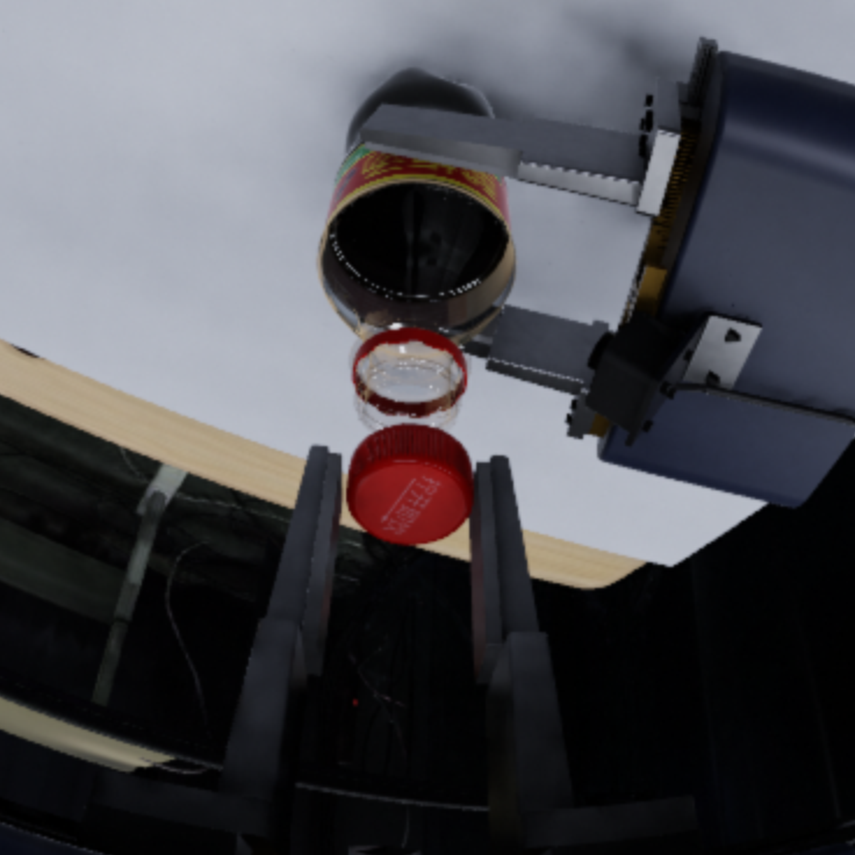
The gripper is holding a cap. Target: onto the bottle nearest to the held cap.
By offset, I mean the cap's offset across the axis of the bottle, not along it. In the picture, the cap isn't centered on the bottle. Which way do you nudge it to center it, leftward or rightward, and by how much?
Leftward, 1.7 mm
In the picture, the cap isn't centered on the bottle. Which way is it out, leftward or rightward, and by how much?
Rightward, 1.7 mm
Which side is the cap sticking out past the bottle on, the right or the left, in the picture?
right
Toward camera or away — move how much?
5.7 mm toward the camera.
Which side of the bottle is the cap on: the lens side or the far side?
the far side
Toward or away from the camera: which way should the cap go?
Toward the camera
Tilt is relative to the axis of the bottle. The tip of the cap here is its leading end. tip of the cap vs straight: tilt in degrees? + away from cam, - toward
+15°
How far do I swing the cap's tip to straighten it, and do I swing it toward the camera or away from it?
15°, toward the camera
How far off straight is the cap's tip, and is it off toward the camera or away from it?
15°, away from the camera
